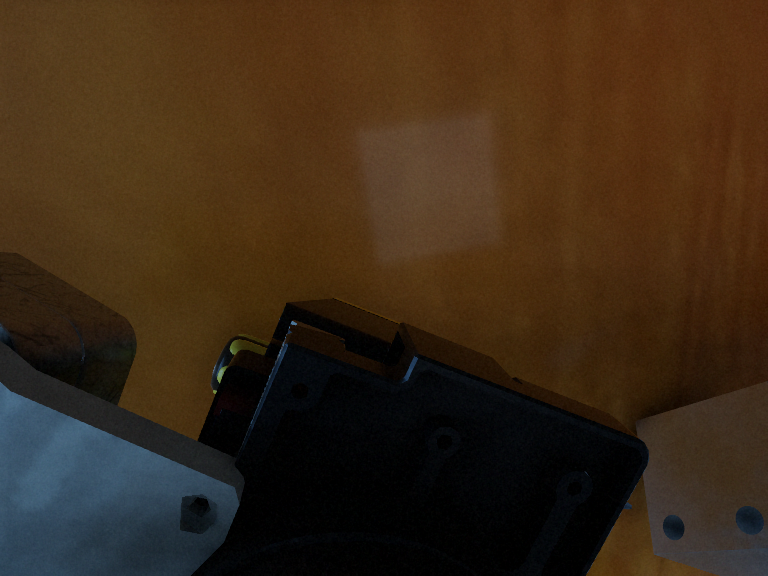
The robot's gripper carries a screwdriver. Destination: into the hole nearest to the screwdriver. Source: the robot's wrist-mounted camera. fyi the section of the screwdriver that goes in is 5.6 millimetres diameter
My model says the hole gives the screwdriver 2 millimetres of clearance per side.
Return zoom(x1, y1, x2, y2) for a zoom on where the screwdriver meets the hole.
zoom(620, 466, 730, 576)
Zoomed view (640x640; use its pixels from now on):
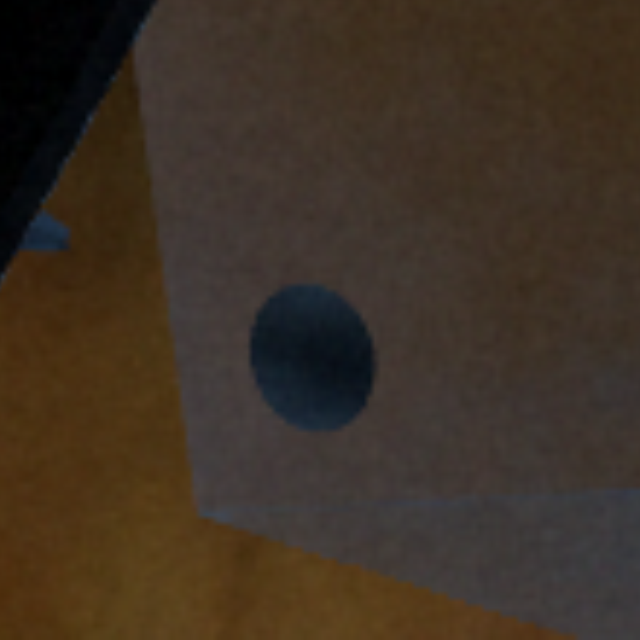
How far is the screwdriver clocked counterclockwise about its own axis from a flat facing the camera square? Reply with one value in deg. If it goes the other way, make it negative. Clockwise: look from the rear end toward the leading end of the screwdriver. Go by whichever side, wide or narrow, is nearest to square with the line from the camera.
+22
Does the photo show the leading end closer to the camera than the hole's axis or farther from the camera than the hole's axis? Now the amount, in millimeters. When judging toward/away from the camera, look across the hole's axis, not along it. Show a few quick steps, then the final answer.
Leading end at (63, 241), hole at (311, 356)
Gap along the axis ≈ 25.6 mm
Pushed straight in, it lands at (336, 338)
Its miss has a component of 22.8 px closer to the camera
Scale that way ≈ 13.8 px/mm
Offset = 22.8 / 13.8 = 1.7 mm
Final answer: 1.7 mm closer
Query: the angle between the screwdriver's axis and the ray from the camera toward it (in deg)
49
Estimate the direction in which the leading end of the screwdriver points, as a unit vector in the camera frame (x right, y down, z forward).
[0.92, 0.37, 0.16]
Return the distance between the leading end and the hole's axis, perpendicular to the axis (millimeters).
2.4
